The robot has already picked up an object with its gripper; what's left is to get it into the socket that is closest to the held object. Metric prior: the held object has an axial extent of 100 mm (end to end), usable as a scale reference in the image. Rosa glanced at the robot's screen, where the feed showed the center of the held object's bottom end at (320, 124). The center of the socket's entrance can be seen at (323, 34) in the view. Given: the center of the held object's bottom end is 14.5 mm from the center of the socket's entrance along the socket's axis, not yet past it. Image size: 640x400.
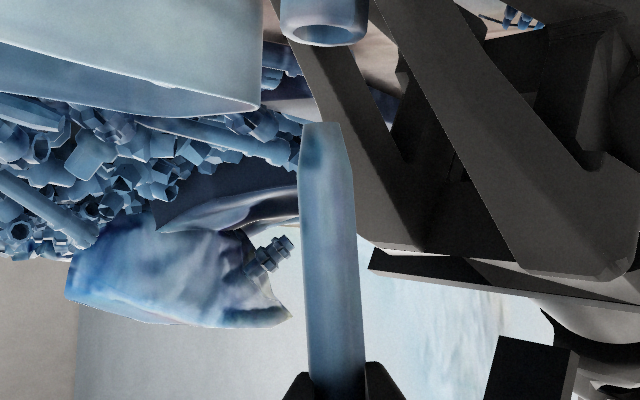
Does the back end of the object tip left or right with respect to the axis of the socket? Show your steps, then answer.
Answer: Leading end at (320, 124)
50 mm back along its center line: (339, 394)
If it were straight, that would be at (307, 395)
The difference has a component of 31.6 px right
At about 5.43 px/mm, that's 31.6 / 5.43 = 5.8 mm
Its back end leans asin(5.8 / 50) = 7° that way, so its leading end points left
Answer: Right

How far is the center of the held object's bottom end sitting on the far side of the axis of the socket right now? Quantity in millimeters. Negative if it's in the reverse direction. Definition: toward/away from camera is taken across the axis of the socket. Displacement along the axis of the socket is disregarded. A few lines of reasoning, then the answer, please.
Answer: Leading end at (320, 124), socket at (323, 34)
Gap along the axis ≈ 14.5 mm
Pushed straight in, it lands at (324, 47)
Its miss has a component of 12.8 px farther from the camera
Scale that way ≈ 1.65 px/mm
Offset = 12.8 / 1.65 = 7.8 mm
Answer: 7.8

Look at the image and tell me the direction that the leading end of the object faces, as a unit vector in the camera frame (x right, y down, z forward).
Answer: [-0.07, -1.00, 0.02]
